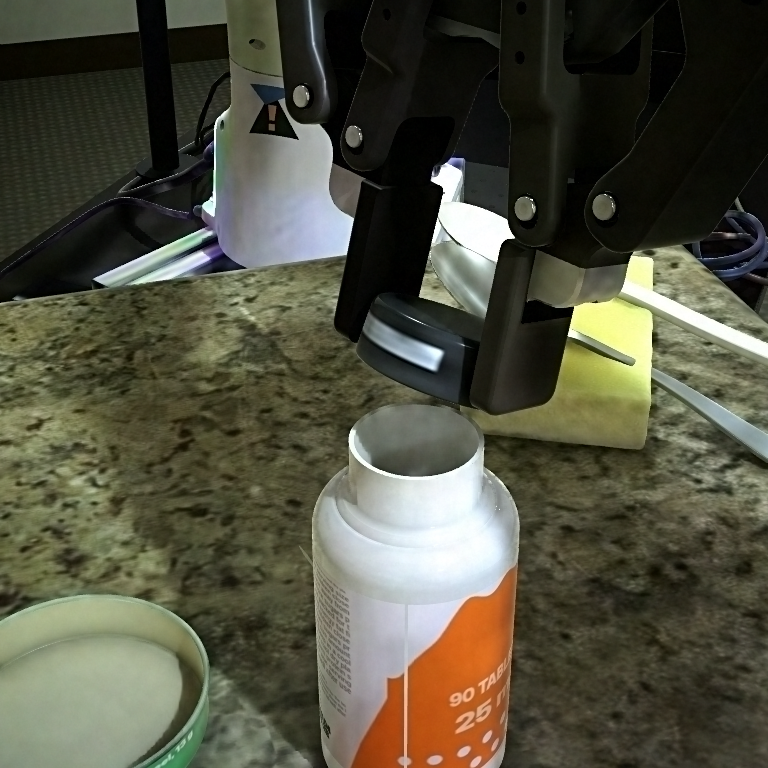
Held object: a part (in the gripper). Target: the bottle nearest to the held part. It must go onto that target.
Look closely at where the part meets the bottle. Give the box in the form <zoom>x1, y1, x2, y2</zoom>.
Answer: <zoom>280, 280, 570, 570</zoom>
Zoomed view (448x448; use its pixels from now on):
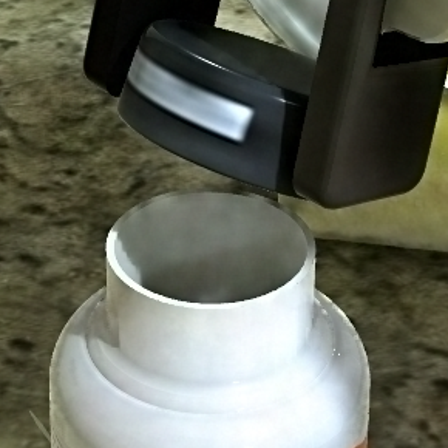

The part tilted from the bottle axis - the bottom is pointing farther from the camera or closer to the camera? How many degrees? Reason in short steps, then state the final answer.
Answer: If it were straight, the part would be seen about 57° from end-on
It's seen about 78° from end-on
Its top leans 78 - 57 = 21° farther from the camera, so its bottom points closer to the camera
Answer: closer, 21°

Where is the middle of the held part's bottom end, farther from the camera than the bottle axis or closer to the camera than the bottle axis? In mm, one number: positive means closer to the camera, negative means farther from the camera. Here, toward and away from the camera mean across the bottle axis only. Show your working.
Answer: Bottom at (243,153), bottle at (210,245)
Gap along the axis ≈ 13.7 mm
Pushed straight on, it lands at (241,228)
Its miss has a component of 17.6 px farther from the camera
Scale that way ≈ 3.78 px/mm
Offset = 17.6 / 3.78 = 4.7 mm
Answer: -4.7

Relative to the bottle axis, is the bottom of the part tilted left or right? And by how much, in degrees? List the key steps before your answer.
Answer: Bottom at (243,153)
10 mm back along its center line: (265,90)
If it were straight, that would be at (244,95)
The difference has a component of 21.5 px right
At about 6.81 px/mm, that's 21.5 / 6.81 = 3.2 mm
Its top leans asin(3.2 / 10) = 19° that way, so its bottom points left
Answer: left, 19°

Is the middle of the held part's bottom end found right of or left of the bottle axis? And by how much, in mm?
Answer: right, 4.7 mm

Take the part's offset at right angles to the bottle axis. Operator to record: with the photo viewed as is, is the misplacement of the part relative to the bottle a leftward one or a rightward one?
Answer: Rightward
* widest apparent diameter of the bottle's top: 210 px
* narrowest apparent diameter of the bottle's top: 120 px
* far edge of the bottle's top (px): (212,187)
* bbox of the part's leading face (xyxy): [115, 102, 370, 207]
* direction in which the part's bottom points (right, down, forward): [-0.32, 0.92, 0.22]
